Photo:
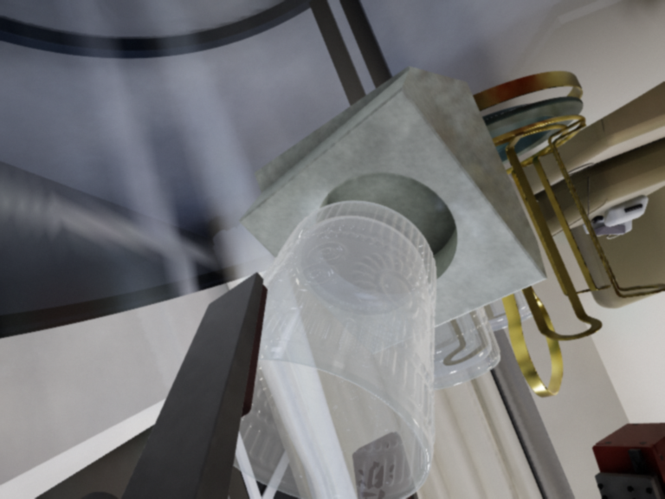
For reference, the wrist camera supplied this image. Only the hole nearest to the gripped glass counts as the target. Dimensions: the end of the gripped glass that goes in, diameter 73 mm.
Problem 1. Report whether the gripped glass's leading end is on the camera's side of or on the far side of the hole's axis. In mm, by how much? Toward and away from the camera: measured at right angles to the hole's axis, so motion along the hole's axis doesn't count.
far side, 2.5 mm
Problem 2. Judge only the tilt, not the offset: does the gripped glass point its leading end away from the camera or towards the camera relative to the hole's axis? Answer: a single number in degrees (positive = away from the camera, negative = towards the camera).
-1
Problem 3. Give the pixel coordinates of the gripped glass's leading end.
(361, 261)
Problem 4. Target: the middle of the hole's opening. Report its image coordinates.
(383, 238)
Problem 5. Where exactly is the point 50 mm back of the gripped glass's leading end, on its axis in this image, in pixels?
(337, 335)
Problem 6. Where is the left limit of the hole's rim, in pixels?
(315, 219)
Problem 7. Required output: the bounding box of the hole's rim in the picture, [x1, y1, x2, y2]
[315, 172, 456, 293]
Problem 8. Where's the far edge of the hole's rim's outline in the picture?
(367, 290)
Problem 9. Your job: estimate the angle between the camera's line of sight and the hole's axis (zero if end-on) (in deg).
33°
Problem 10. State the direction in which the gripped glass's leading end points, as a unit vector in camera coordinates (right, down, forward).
[0.24, -0.56, 0.79]
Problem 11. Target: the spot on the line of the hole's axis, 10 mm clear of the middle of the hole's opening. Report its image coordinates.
(380, 249)
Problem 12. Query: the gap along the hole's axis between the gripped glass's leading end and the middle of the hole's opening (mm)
20.9 mm
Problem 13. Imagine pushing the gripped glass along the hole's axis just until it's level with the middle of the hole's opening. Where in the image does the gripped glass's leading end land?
(368, 238)
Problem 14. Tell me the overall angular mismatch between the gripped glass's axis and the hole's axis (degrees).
1°
